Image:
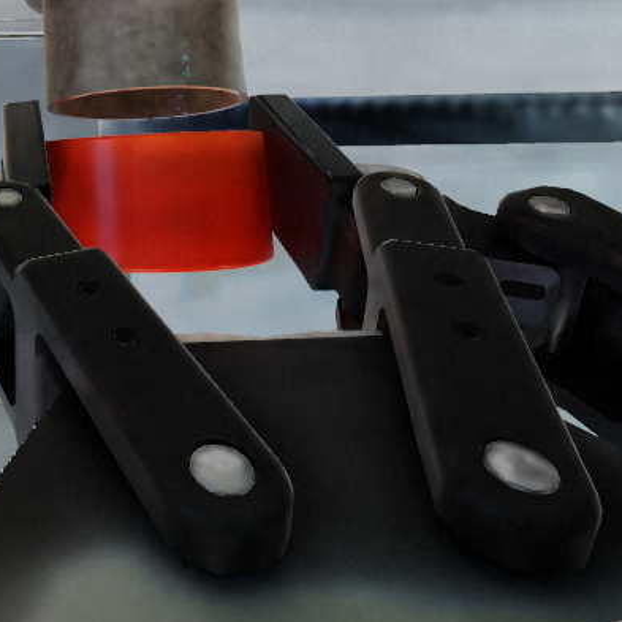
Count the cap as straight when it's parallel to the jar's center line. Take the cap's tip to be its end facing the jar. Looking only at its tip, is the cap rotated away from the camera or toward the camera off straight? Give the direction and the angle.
Toward the camera, 5°
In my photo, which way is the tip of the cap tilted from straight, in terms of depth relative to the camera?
Toward the camera
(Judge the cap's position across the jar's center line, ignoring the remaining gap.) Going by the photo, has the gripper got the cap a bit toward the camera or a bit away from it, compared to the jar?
A bit away from the camera, 5.9 mm.
